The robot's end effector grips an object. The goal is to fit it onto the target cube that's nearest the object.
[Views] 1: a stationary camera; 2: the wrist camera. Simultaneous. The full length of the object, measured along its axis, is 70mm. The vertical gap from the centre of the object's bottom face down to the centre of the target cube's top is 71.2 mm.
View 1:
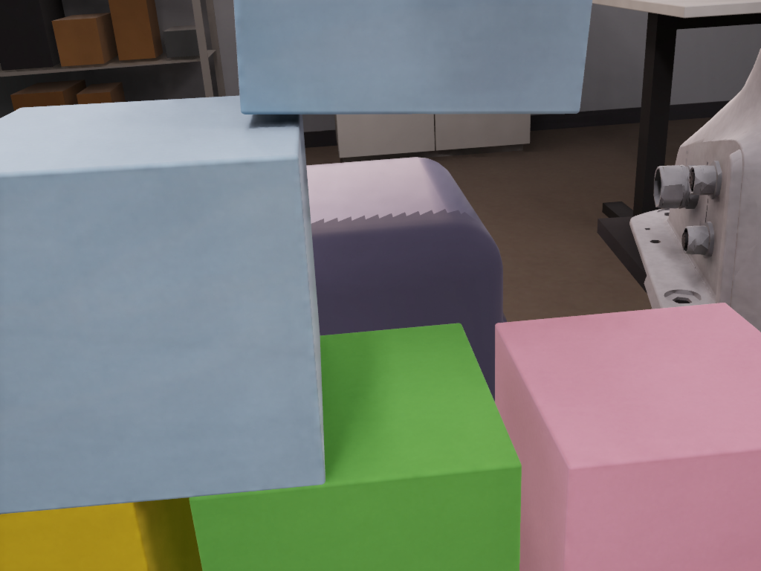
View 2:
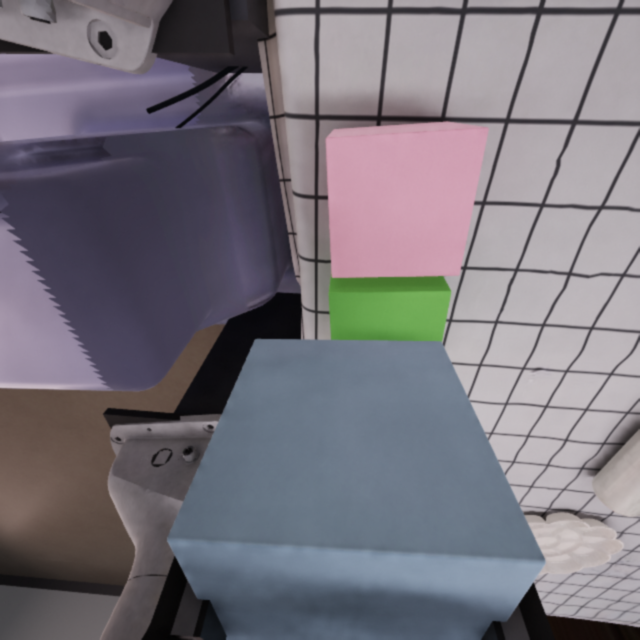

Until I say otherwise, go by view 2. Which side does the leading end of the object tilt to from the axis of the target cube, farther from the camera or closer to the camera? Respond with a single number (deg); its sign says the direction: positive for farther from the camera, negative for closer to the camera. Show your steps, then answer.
Leading end at (345, 407)
50 mm back along its center line: (345, 534)
If it were straight, that would be at (341, 539)
The difference has a component of 5.0 px closer to the camera
At about 1.59 px/mm, that's 5.0 / 1.59 = 3.1 mm
Its tail end leans asin(3.1 / 50) = 4° that way, so its leading end points farther from the camera
Answer: 4

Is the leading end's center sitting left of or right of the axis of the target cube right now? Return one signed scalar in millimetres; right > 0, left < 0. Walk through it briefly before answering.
Leading end at (345, 407), target cube at (387, 321)
Gap along the axis ≈ 71.2 mm
Pushed straight on, it lands at (347, 316)
Its miss has a component of 39.0 px left
Scale that way ≈ 1.65 px/mm
Offset = 39.0 / 1.65 = 23.6 mm
Answer: -23.6

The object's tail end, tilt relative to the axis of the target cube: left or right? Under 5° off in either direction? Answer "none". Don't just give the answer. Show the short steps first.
Leading end at (345, 407)
50 mm back along its center line: (345, 534)
If it were straight, that would be at (341, 539)
The difference has a component of 5.0 px right
At about 3.4 px/mm, that's 5.0 / 3.4 = 1.5 mm
Its tail end leans asin(1.5 / 50) = 2° that way, so its leading end points left
Answer: none

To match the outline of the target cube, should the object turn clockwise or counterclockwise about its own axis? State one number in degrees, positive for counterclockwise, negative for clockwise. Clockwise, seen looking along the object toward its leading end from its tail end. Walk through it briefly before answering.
Across its leading end, its midline runs from (265, 404) to (428, 409)
Matched to the target cube, that would run from (265, 406) to (428, 407)
So it's rolled about 2° clockwise
Answer: 2

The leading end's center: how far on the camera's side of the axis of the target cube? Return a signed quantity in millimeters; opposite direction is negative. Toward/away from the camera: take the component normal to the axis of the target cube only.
5.8

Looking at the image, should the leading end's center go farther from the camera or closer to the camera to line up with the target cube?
Farther
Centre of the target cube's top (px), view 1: (406, 388)
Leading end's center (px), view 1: (398, 85)
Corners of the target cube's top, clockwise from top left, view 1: (321, 333), (462, 320), (524, 465), (327, 485)
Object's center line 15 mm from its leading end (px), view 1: (400, 20)
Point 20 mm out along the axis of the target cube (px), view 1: (403, 317)
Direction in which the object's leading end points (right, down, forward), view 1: [-0.01, 0.91, 0.41]
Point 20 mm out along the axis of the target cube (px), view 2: (390, 341)
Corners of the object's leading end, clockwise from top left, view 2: (254, 337), (441, 340), (417, 462), (273, 456)
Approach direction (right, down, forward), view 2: [0.09, -0.55, 0.83]
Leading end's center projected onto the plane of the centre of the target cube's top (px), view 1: (410, 343)
